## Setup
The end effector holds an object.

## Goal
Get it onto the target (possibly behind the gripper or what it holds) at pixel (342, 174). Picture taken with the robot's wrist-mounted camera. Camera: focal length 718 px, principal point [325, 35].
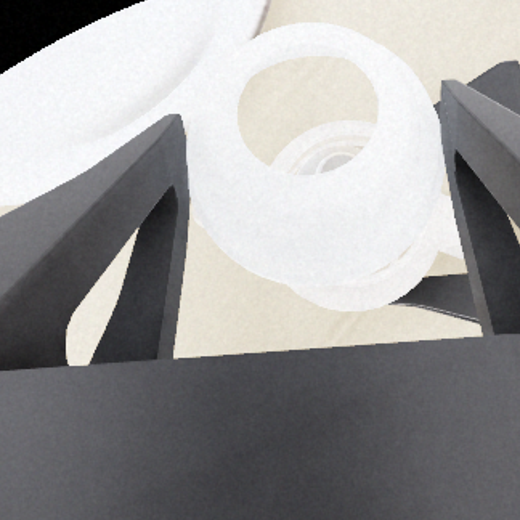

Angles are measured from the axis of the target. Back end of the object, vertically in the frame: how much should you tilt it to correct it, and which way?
8.3°, down
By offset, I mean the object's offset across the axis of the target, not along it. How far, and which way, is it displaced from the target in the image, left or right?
5 mm left
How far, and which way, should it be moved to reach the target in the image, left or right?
5 mm right
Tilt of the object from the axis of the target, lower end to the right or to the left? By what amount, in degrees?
Right, 1.8 deg
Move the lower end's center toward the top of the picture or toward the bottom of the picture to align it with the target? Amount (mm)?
Down, 1 mm
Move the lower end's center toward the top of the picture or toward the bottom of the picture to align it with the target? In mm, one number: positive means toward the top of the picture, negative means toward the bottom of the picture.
-1
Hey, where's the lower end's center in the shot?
[315, 155]
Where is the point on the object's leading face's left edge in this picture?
[189, 157]
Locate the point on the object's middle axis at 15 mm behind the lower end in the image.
[310, 125]
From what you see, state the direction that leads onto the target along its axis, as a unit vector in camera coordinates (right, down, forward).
[0.02, 0.38, 0.93]
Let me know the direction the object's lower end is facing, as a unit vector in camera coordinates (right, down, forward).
[0.05, 0.51, 0.86]
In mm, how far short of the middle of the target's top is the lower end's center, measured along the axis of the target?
Unclear from nearly end-on: about 8 to 25 mm. A look from the side would settle it.
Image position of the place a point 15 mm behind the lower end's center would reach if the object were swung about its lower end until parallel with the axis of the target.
[313, 137]
